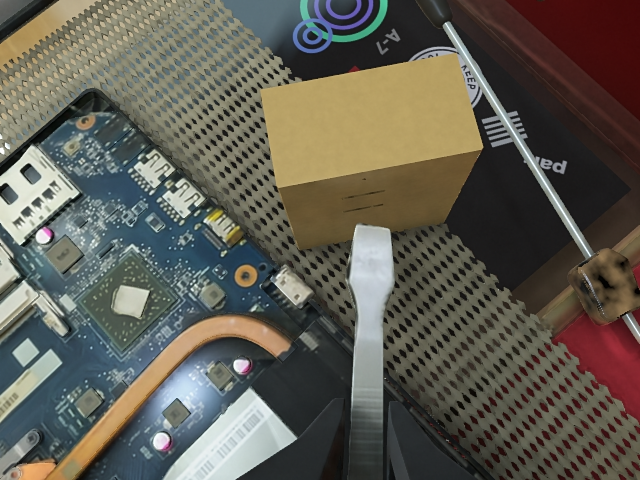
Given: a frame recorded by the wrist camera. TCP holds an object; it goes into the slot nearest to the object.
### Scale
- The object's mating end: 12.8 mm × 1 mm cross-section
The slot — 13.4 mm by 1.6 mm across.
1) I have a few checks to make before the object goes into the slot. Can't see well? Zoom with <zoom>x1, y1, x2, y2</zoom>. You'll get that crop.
<zoom>230, 150, 520, 440</zoom>
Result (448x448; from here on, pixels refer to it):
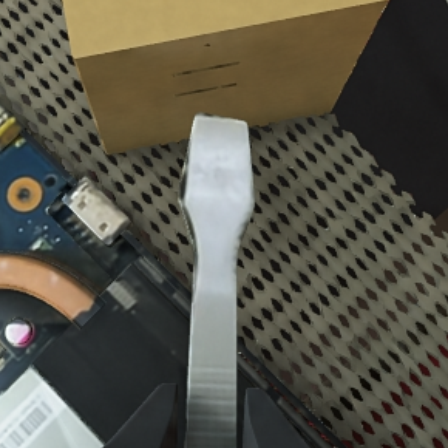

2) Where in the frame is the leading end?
(220, 113)

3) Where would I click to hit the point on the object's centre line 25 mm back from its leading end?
(217, 246)

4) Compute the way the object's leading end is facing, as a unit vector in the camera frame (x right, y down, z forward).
[0.05, -0.96, 0.27]

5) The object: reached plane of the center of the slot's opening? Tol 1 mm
no

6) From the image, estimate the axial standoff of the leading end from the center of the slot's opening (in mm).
11

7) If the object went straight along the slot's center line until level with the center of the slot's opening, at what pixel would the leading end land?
(209, 62)

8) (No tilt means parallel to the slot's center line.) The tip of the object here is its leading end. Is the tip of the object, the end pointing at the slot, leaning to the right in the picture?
Yes

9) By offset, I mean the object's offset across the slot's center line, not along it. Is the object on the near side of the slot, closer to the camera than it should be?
Yes

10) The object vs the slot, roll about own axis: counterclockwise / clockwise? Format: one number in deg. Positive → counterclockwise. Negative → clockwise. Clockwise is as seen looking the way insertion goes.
-7

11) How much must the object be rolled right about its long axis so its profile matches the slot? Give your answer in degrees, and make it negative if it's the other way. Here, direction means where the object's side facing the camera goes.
-7
